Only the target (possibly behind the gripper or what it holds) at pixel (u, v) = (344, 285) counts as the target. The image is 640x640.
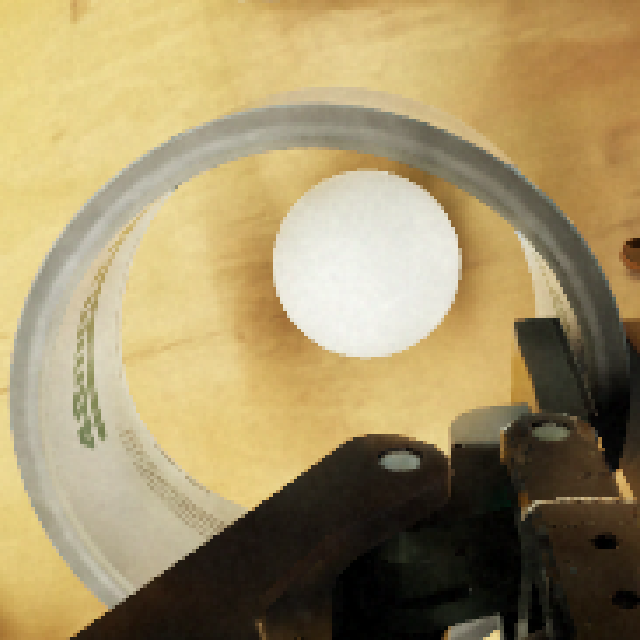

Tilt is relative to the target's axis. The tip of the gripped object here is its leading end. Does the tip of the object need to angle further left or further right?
Further right
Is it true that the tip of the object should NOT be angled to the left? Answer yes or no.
yes
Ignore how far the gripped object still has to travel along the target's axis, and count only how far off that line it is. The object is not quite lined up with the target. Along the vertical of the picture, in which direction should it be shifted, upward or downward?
Upward
